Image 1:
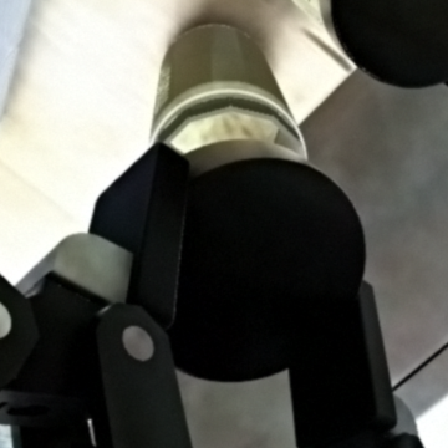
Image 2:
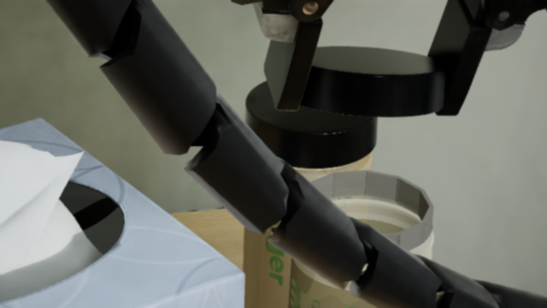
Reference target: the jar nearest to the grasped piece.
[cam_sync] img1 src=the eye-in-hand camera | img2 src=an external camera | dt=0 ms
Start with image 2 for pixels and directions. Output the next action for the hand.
Tilt the grasped piece's back end 15° nearer to the camera, pivoting on its leading end. Move the grasped piece 2.9 mm to the right and 0.7 mm further from the camera. Then slide it straight on.
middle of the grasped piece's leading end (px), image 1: (235, 253)
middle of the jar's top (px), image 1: (230, 184)
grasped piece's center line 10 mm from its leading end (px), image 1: (250, 273)
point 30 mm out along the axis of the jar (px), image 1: (241, 242)
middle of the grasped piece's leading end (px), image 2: (364, 100)
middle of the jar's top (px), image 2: (365, 202)
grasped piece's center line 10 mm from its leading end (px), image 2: (366, 69)
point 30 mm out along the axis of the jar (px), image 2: (371, 121)
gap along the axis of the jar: 37.9 mm
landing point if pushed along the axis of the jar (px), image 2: (357, 203)
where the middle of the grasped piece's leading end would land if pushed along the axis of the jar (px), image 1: (223, 177)
